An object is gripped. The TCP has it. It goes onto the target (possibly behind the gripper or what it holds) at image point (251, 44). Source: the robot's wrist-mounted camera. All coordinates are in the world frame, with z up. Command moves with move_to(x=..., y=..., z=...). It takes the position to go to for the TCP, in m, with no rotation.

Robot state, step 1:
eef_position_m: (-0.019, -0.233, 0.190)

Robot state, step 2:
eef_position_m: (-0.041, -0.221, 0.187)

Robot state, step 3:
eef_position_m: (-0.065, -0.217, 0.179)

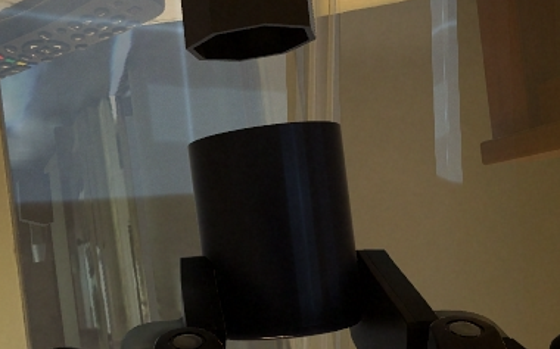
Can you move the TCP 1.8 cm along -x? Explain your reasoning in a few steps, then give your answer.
Now at (-0.065, -0.217, 0.179)
Move by (-0.018, 0.000, 0.000)
x: -0.065 - 0.018 = -0.083
y: -0.217 + 0.000 = -0.217
z: 0.179 + 0.000 = 0.179
Answer: move_to(x=-0.083, y=-0.217, z=0.179)
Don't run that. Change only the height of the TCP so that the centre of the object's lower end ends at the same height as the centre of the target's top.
move_to(x=-0.065, y=-0.217, z=0.160)
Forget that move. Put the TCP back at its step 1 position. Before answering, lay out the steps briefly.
Now at (-0.065, -0.217, 0.179)
Move by (0.046, -0.016, 0.011)
x: -0.065 + 0.046 = -0.019
y: -0.217 - 0.016 = -0.233
z: 0.179 + 0.011 = 0.190
Answer: move_to(x=-0.019, y=-0.233, z=0.190)
